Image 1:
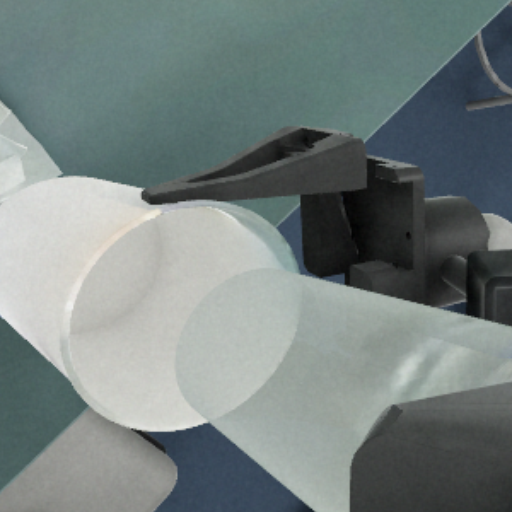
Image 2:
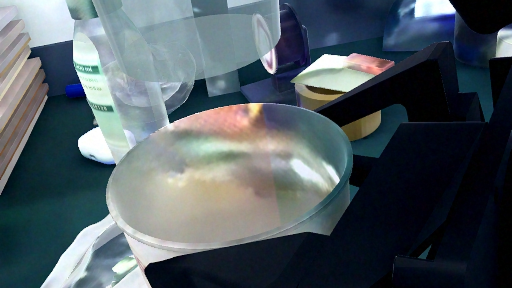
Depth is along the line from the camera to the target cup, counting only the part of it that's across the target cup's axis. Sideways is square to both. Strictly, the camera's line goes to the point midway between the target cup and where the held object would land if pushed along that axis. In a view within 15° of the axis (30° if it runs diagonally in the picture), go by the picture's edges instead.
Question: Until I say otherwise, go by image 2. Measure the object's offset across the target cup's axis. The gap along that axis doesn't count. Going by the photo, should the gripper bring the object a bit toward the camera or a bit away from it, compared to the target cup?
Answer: A bit toward the camera, 3.4 mm.

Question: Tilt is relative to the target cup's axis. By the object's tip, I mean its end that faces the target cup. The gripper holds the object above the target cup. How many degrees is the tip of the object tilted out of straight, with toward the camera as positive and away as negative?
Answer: -2°
